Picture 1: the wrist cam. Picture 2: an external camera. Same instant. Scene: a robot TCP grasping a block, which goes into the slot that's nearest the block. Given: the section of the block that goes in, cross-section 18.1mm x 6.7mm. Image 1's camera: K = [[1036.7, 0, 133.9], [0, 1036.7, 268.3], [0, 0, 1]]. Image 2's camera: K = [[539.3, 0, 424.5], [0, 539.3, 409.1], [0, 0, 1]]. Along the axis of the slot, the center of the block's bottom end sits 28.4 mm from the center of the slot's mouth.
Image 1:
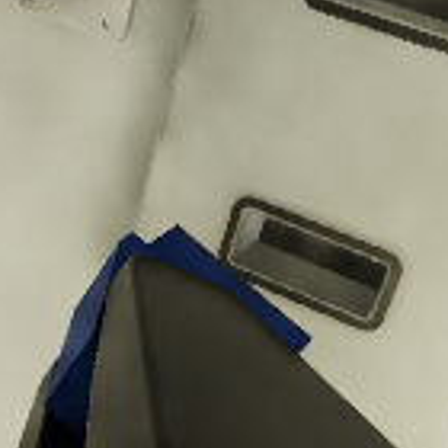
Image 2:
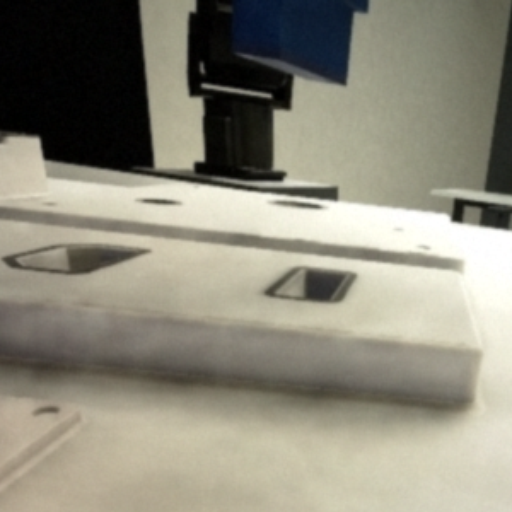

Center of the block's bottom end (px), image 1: [226, 302]

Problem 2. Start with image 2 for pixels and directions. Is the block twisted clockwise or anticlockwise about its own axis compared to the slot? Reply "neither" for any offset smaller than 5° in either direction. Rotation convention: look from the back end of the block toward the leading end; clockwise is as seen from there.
Clockwise
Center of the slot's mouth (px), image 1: [306, 263]

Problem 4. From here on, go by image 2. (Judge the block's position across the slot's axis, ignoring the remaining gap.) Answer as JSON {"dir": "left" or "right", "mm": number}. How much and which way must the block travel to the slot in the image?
{"dir": "right", "mm": 3.5}

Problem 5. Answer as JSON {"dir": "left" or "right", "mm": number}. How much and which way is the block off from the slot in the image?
{"dir": "left", "mm": 3.5}
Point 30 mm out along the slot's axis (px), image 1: [221, 339]
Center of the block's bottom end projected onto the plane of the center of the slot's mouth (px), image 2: [293, 281]

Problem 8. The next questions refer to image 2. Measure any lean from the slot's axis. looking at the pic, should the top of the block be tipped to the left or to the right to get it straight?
left

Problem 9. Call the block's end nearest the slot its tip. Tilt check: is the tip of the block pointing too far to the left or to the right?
left
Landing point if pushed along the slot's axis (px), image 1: [307, 237]
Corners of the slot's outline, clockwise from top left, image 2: [275, 293], [304, 268], [347, 273], [329, 299]

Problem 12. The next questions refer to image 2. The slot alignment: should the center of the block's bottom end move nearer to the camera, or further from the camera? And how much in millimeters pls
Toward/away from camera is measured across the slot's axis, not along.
Further, 0.4 mm
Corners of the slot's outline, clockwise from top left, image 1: [246, 208], [388, 266], [367, 319], [229, 260]
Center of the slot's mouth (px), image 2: [315, 282]
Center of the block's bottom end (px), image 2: [294, 71]
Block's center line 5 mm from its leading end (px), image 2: [297, 27]
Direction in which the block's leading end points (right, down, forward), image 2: [-0.17, 0.89, 0.42]

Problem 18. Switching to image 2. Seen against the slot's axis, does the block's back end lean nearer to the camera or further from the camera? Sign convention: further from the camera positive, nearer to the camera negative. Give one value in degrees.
-1

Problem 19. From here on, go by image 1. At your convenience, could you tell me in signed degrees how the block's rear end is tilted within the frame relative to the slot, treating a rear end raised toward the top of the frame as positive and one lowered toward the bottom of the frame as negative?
-3°

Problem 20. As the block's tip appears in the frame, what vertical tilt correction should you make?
Tip tilted down
